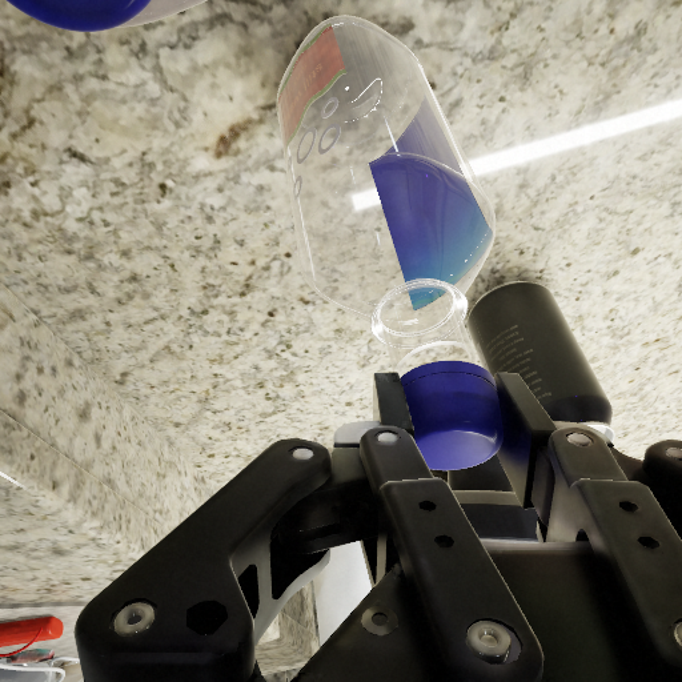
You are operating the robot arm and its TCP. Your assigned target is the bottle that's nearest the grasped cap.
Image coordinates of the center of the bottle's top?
[435, 367]
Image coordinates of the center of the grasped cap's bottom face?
[443, 390]
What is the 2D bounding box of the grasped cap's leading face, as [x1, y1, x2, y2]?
[393, 359, 495, 416]
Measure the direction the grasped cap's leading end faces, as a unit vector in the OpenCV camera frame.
[0.00, -0.78, 0.63]
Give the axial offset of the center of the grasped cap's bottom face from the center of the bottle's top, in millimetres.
8.5 mm
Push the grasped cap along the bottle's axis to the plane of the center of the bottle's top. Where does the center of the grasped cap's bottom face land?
[436, 367]
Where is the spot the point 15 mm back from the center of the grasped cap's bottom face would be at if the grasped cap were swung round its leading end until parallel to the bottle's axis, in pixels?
[457, 434]
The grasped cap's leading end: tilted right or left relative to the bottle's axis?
right
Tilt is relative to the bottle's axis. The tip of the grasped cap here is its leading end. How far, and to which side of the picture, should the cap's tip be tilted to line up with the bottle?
8° to the left
